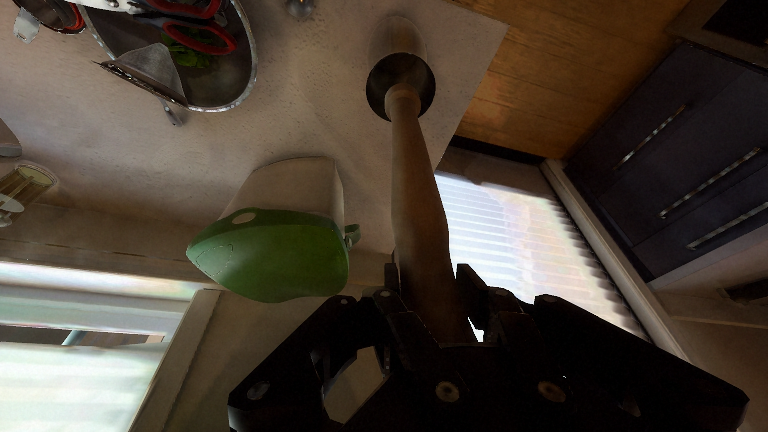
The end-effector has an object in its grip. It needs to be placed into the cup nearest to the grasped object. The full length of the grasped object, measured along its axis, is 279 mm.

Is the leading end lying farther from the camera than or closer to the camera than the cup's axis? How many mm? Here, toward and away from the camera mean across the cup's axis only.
farther, 7.2 mm
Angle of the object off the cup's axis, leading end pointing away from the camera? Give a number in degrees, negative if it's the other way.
-1.1
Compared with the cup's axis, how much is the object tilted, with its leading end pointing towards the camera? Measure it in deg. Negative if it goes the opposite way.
+1.1
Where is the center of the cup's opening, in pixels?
[400, 90]
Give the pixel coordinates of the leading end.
[401, 99]
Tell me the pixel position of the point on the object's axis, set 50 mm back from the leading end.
[404, 122]
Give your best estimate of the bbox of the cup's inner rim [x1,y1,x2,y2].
[366, 53, 434, 121]
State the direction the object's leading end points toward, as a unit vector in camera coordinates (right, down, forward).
[-0.02, -0.75, 0.66]
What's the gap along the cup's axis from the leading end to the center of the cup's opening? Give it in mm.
Hard to tell from this far: about 0 to 34 mm. A closer look would settle it.
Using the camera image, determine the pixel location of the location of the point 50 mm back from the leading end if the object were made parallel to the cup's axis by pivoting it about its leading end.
[404, 121]
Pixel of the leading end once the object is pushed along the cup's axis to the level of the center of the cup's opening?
[401, 97]
